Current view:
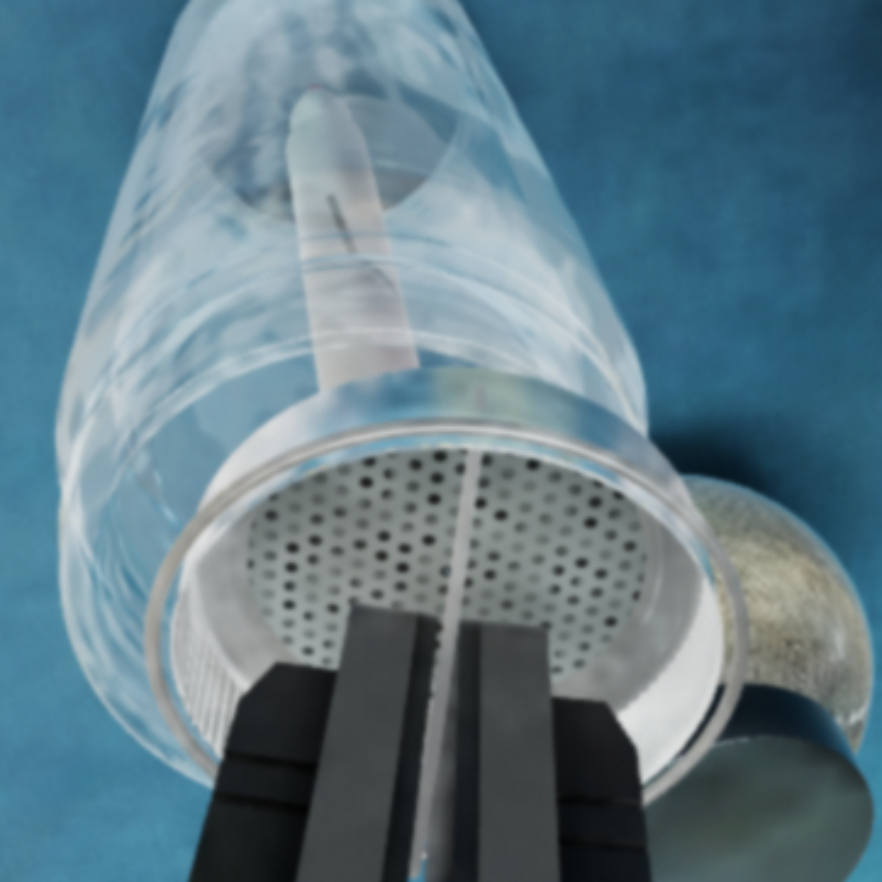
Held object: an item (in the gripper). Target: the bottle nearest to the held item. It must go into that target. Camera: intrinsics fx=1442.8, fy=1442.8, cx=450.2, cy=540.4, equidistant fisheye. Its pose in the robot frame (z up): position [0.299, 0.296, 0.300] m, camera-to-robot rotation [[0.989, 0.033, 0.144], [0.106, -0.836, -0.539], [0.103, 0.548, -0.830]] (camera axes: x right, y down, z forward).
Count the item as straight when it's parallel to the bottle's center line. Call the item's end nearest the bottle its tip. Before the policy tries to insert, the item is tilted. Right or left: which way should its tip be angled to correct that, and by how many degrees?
Left, 6 degrees
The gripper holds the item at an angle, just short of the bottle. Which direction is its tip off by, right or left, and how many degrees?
Right, 6 degrees
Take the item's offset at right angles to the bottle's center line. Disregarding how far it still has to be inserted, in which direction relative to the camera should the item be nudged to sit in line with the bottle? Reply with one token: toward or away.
away
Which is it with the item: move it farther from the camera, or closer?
Move it farther from the camera, 6.1 mm.
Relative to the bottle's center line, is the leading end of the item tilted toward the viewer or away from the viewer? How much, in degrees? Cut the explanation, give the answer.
Toward, 5°
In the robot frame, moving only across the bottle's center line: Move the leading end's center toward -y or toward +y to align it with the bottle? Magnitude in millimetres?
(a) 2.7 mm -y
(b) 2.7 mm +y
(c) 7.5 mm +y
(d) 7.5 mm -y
d
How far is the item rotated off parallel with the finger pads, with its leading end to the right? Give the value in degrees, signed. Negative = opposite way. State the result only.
-4
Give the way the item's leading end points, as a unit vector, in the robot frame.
[0.08, 0.11, -0.99]
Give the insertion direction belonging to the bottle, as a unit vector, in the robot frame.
[0.00, 0.00, -1.00]
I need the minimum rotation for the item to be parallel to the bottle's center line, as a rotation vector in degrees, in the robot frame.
[-7, 5, 0]
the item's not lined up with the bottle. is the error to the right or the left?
to the right
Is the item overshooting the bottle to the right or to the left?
right
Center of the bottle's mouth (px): (367, 600)
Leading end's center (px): (446, 568)
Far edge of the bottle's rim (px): (399, 801)
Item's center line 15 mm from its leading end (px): (447, 685)
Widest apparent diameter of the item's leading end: 482 px
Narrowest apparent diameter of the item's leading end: 370 px
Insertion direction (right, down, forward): [-0.10, -0.55, 0.83]
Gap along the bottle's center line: 5.1 mm
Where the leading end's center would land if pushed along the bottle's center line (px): (441, 537)
